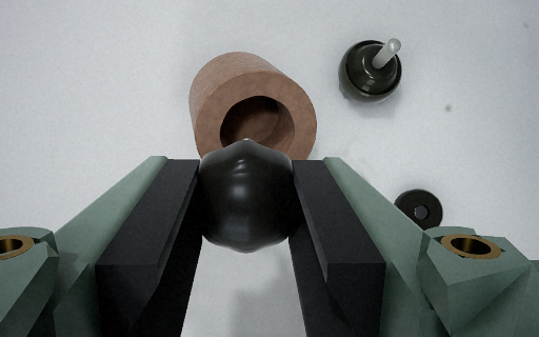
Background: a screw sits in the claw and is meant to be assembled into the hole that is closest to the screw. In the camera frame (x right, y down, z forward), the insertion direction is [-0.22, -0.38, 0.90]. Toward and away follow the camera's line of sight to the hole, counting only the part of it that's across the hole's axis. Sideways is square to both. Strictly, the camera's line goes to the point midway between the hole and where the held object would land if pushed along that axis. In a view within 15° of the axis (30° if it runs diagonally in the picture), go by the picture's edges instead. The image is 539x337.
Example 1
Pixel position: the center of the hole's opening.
(257, 133)

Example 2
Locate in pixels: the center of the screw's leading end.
(247, 147)

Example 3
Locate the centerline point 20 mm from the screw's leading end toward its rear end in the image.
(246, 181)

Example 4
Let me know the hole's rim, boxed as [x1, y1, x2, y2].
[219, 95, 295, 168]

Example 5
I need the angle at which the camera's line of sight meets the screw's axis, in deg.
26

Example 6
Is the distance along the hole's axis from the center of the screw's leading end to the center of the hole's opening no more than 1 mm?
No

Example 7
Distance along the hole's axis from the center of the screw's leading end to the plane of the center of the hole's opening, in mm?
6.6 mm

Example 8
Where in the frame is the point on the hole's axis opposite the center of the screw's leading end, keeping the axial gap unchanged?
(262, 140)

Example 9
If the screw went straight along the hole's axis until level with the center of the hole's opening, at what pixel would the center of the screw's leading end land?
(243, 139)

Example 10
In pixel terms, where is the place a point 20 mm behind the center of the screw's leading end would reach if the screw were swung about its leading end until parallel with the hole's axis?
(260, 174)

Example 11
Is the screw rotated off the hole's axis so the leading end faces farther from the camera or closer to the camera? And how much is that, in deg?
0°

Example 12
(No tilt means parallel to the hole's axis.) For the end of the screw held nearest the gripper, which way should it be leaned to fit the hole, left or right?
right

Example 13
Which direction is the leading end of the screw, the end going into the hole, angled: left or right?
right
